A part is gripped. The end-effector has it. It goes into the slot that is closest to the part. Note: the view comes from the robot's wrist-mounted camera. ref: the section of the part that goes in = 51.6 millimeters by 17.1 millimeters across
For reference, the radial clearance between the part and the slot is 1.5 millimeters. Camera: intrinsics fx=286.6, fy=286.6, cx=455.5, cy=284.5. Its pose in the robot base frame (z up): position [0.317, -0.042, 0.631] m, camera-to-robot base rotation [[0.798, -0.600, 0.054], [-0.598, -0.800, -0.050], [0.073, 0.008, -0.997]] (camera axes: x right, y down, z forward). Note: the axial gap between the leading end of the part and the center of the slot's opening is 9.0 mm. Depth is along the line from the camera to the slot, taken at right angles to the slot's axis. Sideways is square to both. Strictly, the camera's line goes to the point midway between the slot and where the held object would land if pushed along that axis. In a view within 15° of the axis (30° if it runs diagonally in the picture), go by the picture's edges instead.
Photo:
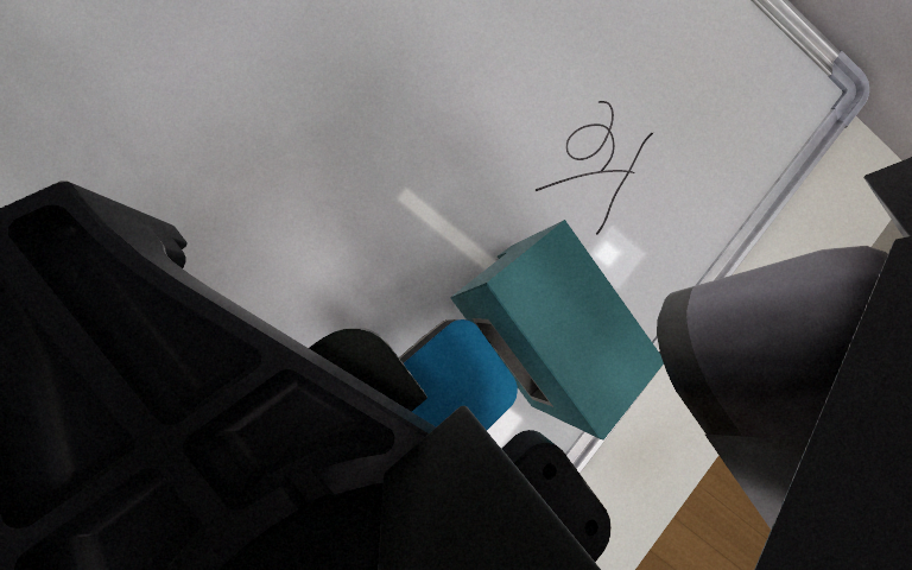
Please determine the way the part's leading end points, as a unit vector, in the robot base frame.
[0.96, -0.02, -0.28]
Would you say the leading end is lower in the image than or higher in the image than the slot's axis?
Higher
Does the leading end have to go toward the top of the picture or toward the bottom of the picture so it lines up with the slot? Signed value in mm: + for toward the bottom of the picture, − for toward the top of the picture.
11.5
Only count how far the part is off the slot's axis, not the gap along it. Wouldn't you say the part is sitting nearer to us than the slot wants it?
Yes
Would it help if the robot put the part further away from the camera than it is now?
Yes
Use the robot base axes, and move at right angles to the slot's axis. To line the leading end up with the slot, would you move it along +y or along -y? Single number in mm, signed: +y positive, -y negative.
-16.0
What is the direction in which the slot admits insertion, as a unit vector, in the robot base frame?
[0.96, 0.00, -0.26]
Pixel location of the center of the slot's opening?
(511, 361)
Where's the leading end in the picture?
(489, 350)
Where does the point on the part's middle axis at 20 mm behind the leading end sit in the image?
(460, 376)
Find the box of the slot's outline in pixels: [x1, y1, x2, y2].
[476, 322, 547, 401]
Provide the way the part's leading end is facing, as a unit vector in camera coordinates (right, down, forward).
[0.76, -0.56, 0.33]
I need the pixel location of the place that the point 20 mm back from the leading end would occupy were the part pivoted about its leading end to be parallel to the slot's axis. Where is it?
(460, 377)
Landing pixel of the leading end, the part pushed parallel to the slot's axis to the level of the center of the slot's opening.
(502, 338)
